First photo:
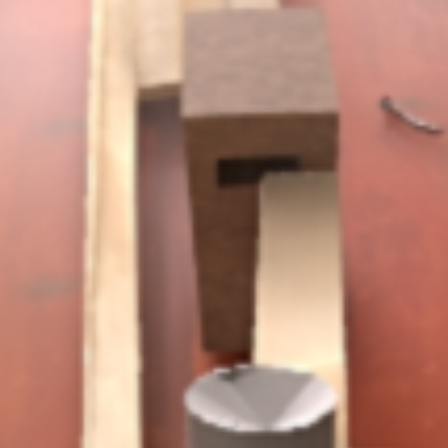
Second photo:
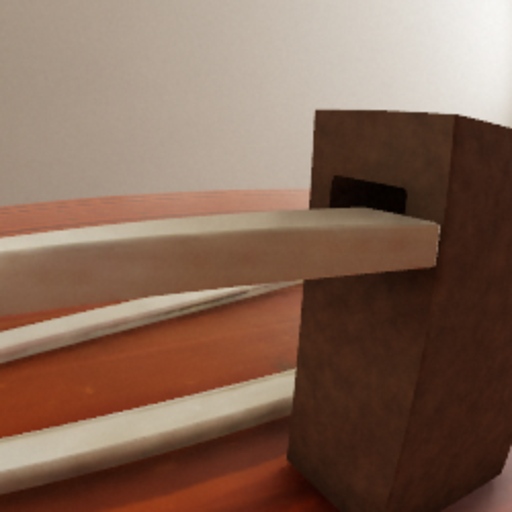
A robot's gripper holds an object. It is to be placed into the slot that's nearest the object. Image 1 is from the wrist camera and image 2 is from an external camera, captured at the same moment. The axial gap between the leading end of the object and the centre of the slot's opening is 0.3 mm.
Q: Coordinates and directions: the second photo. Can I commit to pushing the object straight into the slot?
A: Not yet. Swing the object's tail end 3° towards the camera, pivoting on its leading end. Roll it 2° clockwise, as seen from its tail end. Shift the object 4.7 mm up in the image and 8.1 mm away from the camera. Then slide it straight in.
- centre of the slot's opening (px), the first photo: (258, 171)
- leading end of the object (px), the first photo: (300, 180)
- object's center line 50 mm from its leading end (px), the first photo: (299, 349)
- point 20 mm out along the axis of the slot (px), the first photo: (262, 232)
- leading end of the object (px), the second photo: (400, 235)
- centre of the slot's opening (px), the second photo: (364, 206)
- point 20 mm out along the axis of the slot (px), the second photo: (258, 208)
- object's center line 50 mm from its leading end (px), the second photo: (44, 260)
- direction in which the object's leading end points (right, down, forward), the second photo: [0.91, -0.13, 0.40]
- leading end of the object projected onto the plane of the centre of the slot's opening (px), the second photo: (402, 235)
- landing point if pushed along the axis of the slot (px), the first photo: (300, 179)
